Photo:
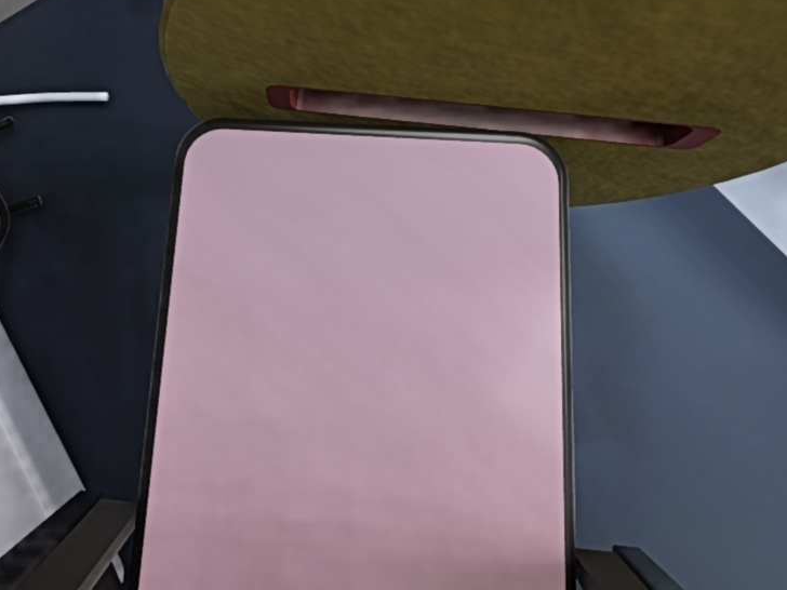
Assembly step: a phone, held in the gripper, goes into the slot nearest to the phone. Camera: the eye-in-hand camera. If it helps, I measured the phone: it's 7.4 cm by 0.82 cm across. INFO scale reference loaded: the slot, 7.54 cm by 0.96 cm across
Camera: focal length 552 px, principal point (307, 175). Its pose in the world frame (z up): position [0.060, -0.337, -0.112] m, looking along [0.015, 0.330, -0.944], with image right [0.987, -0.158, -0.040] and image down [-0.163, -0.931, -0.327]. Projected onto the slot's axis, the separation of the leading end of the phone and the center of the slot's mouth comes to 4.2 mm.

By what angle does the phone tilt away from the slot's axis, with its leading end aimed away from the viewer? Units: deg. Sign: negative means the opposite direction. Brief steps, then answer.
If it were straight, the phone would be seen about 66° from end-on
It's seen about 74° from end-on
Its back end leans 74 - 66 = 8° away from the viewer, so its leading end points toward the viewer
Answer: -8
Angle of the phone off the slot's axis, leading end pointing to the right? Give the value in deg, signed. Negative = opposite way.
-2
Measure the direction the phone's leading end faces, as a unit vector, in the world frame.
[0.23, 0.96, 0.15]
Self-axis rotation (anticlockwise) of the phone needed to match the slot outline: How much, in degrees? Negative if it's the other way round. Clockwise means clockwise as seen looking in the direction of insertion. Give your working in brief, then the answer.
Across its leading end, its midline runs from (203, 119) to (540, 135)
Matched to the slot, that would run from (203, 119) to (540, 135)
So it's rolled about 0°
Answer: 0
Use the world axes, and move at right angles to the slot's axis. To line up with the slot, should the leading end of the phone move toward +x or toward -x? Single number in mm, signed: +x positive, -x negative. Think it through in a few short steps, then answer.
Move to the right ≈ 21.4 mm, along [0.95, -0.28, 0.13]
Move away from the viewer ≈ 2.4 mm, along [0.13, -0.04, -0.99]
x: 21.4 × 0.95 + 2.4 × 0.13 = 20.6 mm
Answer: +20.6
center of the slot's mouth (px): (481, 117)
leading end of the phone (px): (368, 127)
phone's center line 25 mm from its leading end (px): (362, 255)
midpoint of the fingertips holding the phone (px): (346, 553)
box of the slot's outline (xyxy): [290, 89, 691, 146]
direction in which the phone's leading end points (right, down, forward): [0.07, -0.98, 0.18]
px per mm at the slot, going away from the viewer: 2.3
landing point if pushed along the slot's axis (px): (370, 107)
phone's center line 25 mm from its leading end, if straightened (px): (355, 252)
